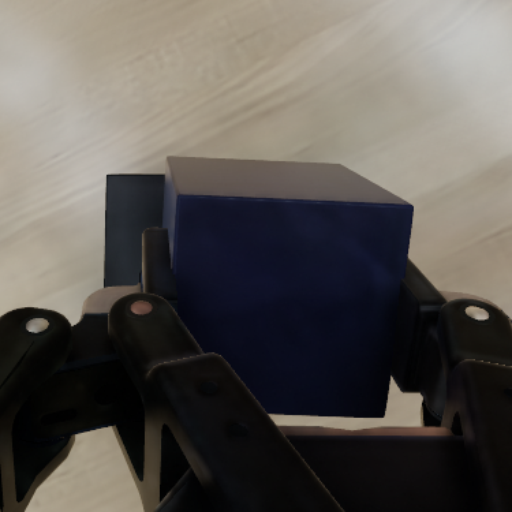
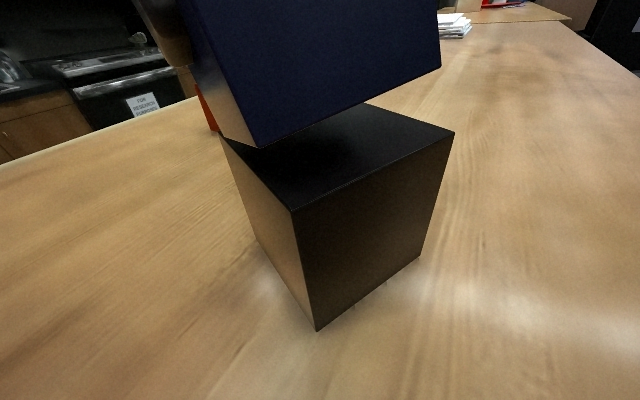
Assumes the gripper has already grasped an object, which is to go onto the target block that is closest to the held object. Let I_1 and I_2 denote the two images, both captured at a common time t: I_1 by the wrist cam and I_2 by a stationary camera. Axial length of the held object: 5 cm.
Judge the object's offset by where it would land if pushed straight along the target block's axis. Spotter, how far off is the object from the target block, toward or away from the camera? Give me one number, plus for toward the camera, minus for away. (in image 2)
+15 mm

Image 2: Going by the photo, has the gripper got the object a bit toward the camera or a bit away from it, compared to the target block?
A bit toward the camera, 15 mm.

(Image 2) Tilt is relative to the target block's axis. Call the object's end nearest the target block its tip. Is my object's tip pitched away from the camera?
No.

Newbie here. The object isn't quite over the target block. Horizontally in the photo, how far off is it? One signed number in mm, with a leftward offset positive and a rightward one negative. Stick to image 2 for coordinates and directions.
+3 mm

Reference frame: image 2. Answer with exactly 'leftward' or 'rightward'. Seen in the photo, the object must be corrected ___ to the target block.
rightward

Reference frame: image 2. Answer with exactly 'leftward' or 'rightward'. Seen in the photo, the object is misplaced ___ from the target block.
leftward

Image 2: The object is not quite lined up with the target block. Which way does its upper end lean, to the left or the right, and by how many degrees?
To the left, 14°

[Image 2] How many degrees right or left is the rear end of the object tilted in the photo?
14° left.
